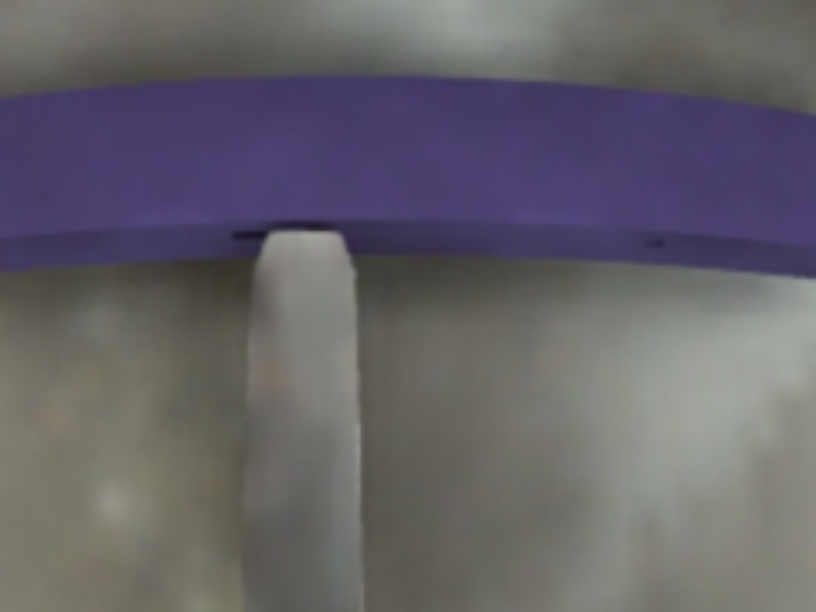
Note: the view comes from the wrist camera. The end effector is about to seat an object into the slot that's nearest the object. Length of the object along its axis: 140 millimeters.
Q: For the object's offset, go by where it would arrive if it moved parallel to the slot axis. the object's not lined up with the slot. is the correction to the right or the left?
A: to the left
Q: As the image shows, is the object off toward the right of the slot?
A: Yes
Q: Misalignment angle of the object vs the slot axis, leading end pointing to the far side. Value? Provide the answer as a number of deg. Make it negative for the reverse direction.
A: -15
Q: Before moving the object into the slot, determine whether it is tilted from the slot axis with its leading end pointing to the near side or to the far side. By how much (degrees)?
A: Near side, 15 degrees
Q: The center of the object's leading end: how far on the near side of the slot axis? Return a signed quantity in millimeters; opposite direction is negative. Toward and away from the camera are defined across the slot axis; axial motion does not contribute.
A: +3.3
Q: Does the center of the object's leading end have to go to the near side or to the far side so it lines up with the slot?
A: Far side
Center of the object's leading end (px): (304, 232)
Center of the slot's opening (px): (285, 234)
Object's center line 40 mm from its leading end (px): (301, 596)
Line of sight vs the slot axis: 64 degrees
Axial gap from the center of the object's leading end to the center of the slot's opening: 1.4 mm
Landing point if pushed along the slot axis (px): (304, 221)
